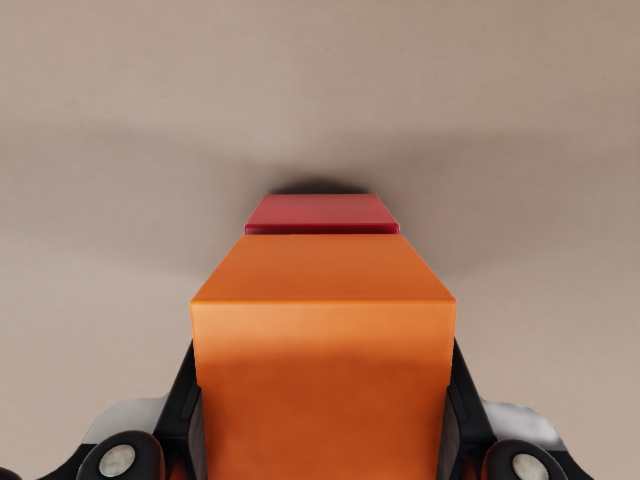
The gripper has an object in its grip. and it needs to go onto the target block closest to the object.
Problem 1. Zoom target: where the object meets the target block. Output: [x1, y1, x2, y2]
[70, 120, 430, 480]
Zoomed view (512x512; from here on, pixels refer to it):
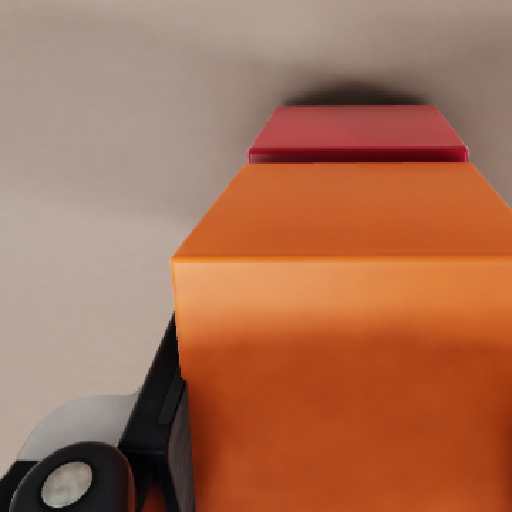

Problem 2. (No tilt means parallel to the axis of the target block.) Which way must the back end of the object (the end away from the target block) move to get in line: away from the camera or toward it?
Away from the camera

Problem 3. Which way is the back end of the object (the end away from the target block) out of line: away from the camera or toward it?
Toward it

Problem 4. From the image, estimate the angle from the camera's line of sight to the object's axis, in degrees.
25 degrees

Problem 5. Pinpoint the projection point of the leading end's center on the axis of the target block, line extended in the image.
(358, 255)

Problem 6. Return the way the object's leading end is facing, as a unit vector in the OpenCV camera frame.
[0.00, -0.26, 0.97]

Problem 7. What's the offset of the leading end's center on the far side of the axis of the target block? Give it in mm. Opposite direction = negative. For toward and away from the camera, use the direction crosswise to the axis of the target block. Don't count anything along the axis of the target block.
+3.0

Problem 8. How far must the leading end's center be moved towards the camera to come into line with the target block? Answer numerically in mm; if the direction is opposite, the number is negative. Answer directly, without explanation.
+3.0

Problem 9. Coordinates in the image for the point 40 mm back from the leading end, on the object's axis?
(360, 378)

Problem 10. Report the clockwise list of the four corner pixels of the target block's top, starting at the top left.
(244, 148), (471, 146), (459, 340), (258, 342)

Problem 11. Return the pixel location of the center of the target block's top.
(358, 250)

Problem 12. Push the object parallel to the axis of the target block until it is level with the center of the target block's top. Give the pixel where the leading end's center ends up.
(358, 262)

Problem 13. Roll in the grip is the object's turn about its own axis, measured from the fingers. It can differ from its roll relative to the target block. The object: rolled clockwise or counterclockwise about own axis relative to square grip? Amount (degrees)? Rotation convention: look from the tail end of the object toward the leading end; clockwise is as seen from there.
counterclockwise, 1 degree

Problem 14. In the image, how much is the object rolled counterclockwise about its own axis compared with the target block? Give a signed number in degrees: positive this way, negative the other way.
0

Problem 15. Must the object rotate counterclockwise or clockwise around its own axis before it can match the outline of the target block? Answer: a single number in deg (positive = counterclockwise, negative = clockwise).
0

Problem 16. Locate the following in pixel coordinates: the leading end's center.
(358, 267)

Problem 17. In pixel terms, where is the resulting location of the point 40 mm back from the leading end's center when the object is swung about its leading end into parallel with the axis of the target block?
(362, 389)

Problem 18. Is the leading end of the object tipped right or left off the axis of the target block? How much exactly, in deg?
0 degrees
